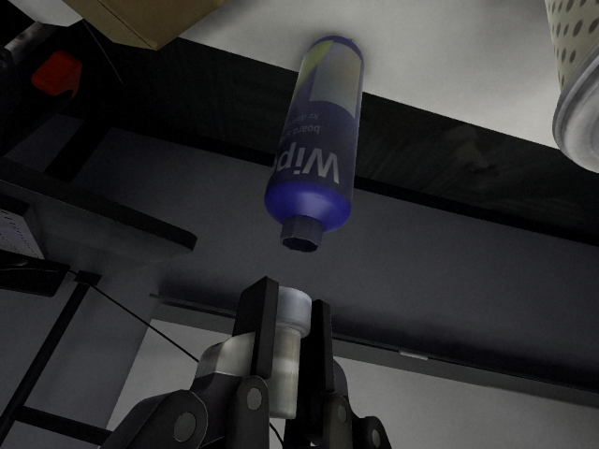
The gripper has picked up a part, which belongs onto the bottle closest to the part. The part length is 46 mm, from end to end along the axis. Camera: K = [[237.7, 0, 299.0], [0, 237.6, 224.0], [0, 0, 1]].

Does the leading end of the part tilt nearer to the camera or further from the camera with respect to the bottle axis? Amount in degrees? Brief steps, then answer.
If it were straight, the part would be seen about 83° from end-on
It's seen about 67° from end-on
Its back end leans 83 - 67 = 16° nearer to the camera, so its leading end points further from the camera
Final answer: further, 16 degrees
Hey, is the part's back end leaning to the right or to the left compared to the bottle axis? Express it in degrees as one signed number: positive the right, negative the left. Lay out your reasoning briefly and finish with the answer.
Leading end at (282, 299)
30 mm back along its center line: (274, 368)
If it were straight, that would be at (268, 368)
The difference has a component of 6.3 px to the right
At about 2.33 px/mm, that's 6.3 / 2.33 = 2.7 mm
Its back end leans asin(2.7 / 30) = 5° that way, so its leading end points to the left
Final answer: +5
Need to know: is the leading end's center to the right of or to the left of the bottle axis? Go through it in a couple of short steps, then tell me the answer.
Leading end at (282, 299), bottle at (299, 245)
Gap along the axis ≈ 29.1 mm
Pushed straight on, it lands at (293, 245)
Its miss has a component of 5.5 px to the left
Scale that way ≈ 1.83 px/mm
Offset = 5.5 / 1.83 = 3.0 mm
Final answer: left
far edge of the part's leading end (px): (281, 310)
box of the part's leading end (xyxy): [253, 286, 311, 310]
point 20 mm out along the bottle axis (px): (292, 281)
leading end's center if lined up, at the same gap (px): (288, 300)
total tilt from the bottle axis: 17 degrees
